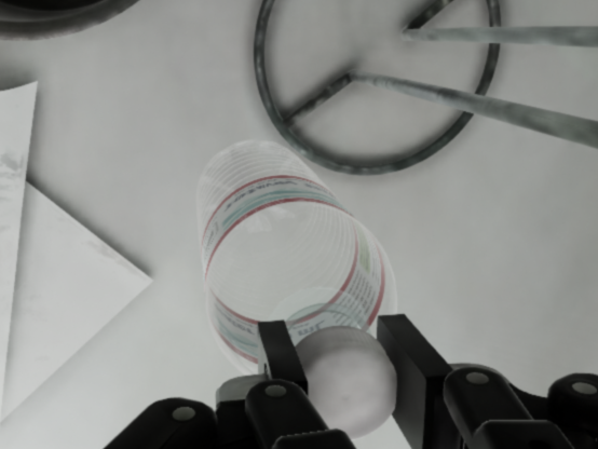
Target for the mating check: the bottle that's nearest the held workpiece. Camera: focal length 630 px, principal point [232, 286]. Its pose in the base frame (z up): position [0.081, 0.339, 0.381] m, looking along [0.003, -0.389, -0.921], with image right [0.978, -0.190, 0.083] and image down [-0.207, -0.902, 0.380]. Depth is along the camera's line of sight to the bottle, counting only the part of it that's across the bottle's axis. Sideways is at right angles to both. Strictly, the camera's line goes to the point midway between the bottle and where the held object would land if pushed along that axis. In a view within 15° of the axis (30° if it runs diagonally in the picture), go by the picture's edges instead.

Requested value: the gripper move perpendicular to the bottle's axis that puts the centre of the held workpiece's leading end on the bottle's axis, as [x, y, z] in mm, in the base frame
[-0.5, -0.1, 0.0]
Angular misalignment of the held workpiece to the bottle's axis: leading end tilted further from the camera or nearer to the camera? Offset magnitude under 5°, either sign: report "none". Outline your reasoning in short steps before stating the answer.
If it were straight, the held workpiece would be seen about 33° from end-on
It's seen about 31° from end-on
Its tail end leans 33 - 31 = 2° nearer to the camera, so its leading end points further from the camera
Final answer: none
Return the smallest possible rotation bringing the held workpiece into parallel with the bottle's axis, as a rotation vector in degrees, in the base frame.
[3, 1, 0]
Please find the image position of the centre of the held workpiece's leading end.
[336, 374]
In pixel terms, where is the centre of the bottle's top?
[323, 351]
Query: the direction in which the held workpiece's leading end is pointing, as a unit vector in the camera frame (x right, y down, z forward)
[-0.06, -0.34, 0.94]
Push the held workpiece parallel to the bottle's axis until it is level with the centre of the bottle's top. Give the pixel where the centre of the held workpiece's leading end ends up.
[325, 350]
